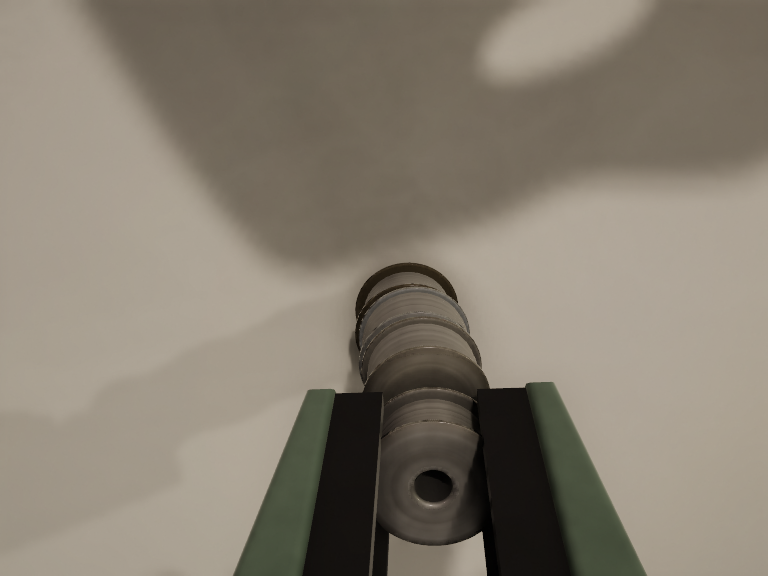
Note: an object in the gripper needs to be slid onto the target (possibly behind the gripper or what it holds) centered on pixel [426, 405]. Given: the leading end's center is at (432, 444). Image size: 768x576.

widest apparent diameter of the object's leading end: 134 px
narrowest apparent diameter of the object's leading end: 115 px
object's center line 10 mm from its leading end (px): (433, 481)
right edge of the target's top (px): (492, 395)
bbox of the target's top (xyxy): [362, 349, 491, 456]
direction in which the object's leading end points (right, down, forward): [0.05, -0.34, 0.94]
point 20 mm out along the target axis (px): (438, 487)
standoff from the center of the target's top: 5.7 mm
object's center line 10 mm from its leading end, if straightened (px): (438, 487)
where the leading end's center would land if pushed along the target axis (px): (429, 423)

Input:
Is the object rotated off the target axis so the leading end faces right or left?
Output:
right

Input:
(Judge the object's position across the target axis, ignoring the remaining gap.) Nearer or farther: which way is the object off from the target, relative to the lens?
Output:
Farther

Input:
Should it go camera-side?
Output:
Yes.

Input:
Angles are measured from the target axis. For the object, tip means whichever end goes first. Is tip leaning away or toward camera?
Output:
away

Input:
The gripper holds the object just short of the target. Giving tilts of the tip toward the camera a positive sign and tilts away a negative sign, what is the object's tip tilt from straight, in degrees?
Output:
-7.0°
